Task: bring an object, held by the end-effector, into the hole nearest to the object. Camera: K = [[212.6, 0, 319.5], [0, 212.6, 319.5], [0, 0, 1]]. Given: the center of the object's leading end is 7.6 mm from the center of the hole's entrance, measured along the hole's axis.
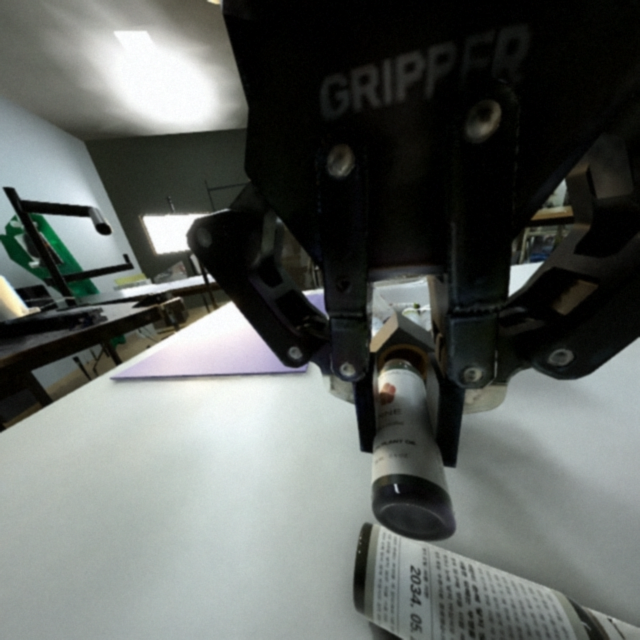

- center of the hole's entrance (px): (403, 366)
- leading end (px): (397, 370)
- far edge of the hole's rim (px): (405, 382)
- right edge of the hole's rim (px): (425, 364)
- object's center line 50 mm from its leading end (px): (405, 455)
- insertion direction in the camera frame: [0.26, -0.38, 0.89]
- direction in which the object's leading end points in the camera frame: [0.26, -0.44, 0.86]
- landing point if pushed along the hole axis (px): (397, 362)
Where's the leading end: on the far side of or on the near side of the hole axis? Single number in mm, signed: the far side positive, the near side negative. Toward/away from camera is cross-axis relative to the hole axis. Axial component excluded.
-2.6
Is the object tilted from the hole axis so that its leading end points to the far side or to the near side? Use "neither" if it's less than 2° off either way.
near side
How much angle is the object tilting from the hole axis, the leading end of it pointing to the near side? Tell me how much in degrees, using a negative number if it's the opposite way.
4
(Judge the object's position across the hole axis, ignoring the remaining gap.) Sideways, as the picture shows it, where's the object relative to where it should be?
Too far left
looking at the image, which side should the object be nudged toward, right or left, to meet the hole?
right
